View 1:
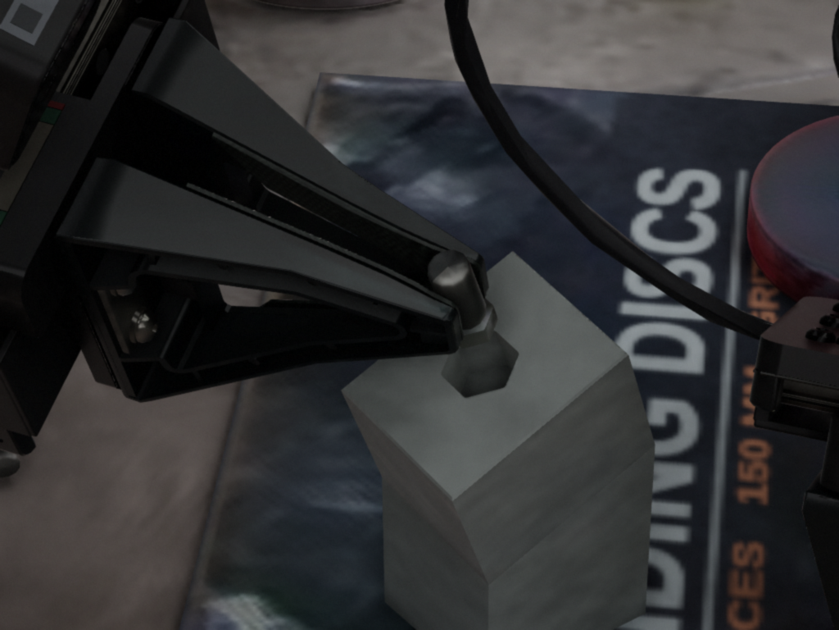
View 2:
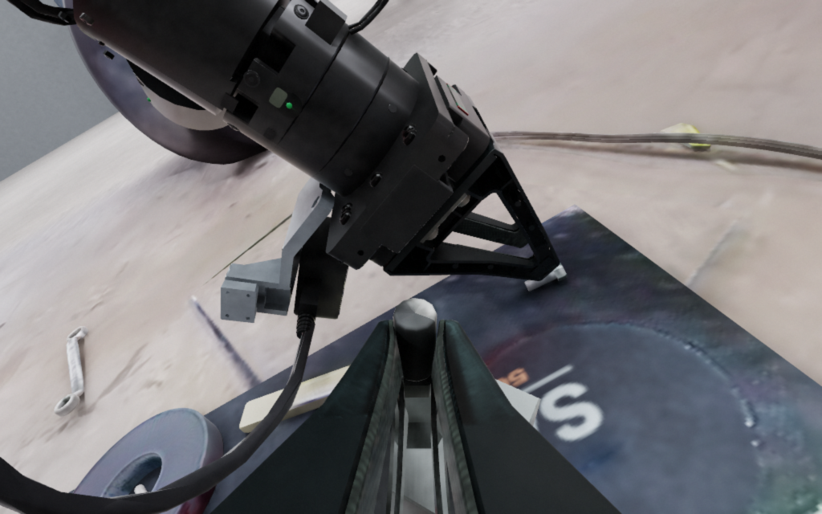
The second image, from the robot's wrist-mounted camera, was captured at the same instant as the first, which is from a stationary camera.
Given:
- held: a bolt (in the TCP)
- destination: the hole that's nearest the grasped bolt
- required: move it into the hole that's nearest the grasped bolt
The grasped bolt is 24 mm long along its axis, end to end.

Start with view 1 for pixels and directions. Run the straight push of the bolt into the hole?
Yes. It's lined up and straight, so guide it straight in.
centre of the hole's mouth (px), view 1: (479, 363)
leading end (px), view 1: (472, 328)
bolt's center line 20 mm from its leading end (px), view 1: (450, 277)
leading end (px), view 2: (415, 380)
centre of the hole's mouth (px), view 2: (416, 420)
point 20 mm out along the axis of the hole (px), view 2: (415, 373)
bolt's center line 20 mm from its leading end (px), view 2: (415, 325)
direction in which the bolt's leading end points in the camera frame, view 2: [0.00, 0.75, 0.66]
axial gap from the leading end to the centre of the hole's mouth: 14.9 mm
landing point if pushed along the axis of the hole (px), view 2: (416, 414)
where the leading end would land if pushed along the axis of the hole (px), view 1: (486, 365)
